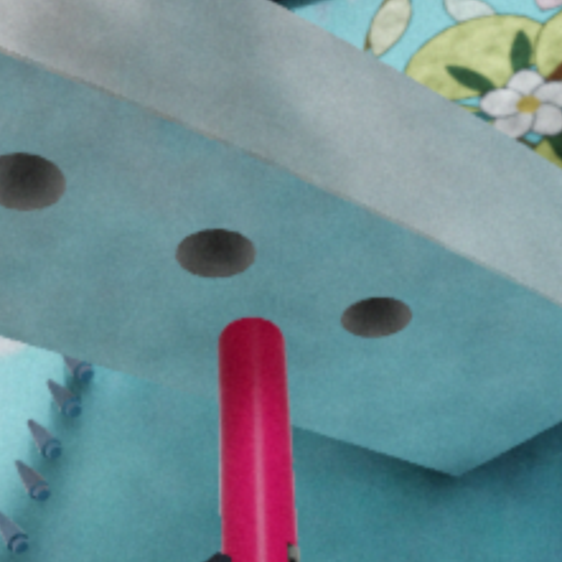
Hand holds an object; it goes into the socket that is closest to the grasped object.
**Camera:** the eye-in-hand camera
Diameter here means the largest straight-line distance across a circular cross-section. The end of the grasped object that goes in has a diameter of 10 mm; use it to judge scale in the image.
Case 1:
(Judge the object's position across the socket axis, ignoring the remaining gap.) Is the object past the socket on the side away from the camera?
No

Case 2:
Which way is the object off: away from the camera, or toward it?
toward

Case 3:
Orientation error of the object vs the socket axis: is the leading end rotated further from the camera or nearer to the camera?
further

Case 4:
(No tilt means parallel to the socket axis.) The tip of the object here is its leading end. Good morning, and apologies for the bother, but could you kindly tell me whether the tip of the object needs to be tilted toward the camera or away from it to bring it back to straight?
Toward

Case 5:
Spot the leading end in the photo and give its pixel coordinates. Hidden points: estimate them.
[251, 337]

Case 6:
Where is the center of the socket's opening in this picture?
[215, 254]

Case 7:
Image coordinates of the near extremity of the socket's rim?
[214, 228]

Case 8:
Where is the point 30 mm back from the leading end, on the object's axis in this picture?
[257, 510]

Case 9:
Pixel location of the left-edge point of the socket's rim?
[175, 255]

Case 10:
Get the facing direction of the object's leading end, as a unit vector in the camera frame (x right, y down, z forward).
[-0.03, -0.83, 0.56]

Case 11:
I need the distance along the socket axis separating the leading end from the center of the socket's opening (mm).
17 mm

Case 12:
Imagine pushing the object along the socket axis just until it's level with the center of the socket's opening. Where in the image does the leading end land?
[247, 246]
